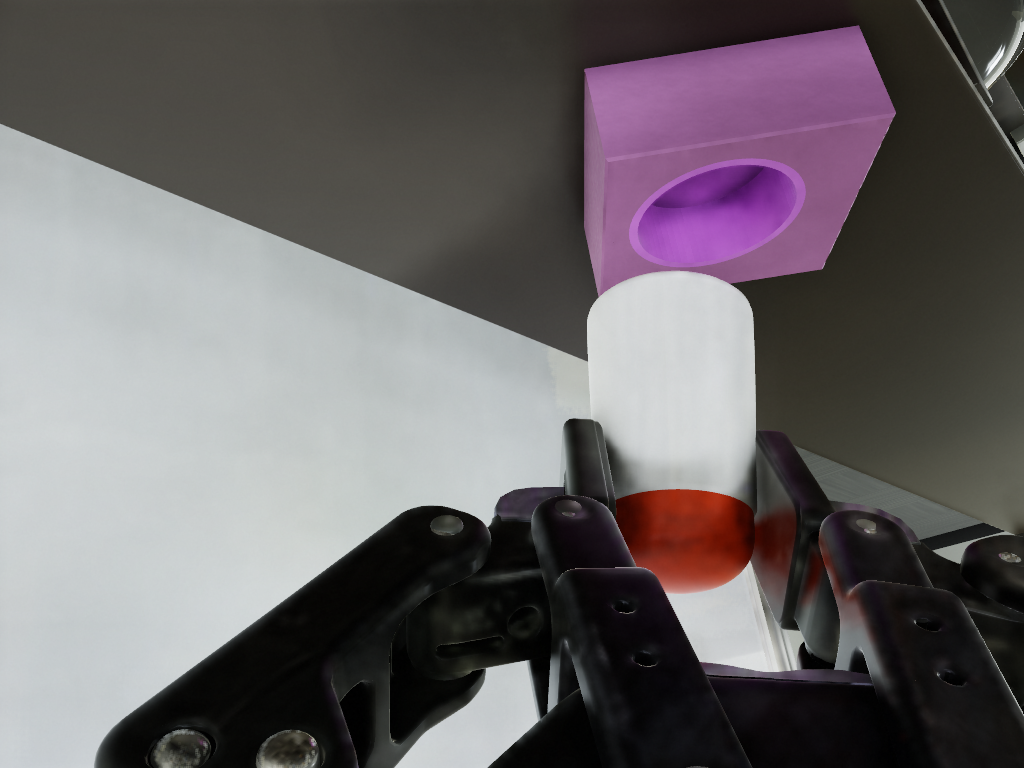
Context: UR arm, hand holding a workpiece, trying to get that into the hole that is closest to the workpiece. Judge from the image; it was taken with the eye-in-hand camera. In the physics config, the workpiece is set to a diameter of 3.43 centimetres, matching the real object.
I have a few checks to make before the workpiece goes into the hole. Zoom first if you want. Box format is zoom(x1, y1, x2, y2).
zoom(330, 120, 920, 710)
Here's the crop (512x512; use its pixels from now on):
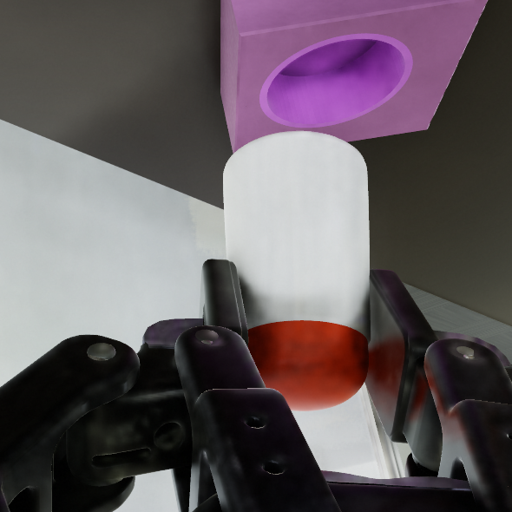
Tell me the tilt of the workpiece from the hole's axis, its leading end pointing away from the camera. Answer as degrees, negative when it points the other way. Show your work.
If it were straight, the workpiece would be seen about 62° from end-on
It's seen about 56° from end-on
Its back end leans 62 - 56 = 6° towards the camera, so its leading end points away from the camera
Answer: 6
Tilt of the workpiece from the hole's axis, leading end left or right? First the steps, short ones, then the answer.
Leading end at (293, 168)
50 mm back along its center line: (300, 365)
If it were straight, that would be at (342, 368)
The difference has a component of 38.1 px left
At about 4.73 px/mm, that's 38.1 / 4.73 = 8.1 mm
Its back end leans asin(8.1 / 50) = 9° that way, so its leading end points right
Answer: Right
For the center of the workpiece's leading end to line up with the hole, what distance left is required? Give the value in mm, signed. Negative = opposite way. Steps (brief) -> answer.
Leading end at (293, 168), hole at (335, 84)
Gap along the axis ≈ 21.6 mm
Pushed straight in, it lands at (275, 96)
Its miss has a component of 60.3 px left
Scale that way ≈ 4.02 px/mm
Offset = 60.3 / 4.02 = 15.0 mm
Answer: -15.0
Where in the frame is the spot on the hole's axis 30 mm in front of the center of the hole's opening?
(364, 187)
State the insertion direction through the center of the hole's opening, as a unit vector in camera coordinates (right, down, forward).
[-0.13, -0.90, 0.42]
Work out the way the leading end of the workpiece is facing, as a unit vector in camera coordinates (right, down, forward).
[0.06, -0.87, 0.48]
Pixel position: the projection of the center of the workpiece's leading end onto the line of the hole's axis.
(355, 157)
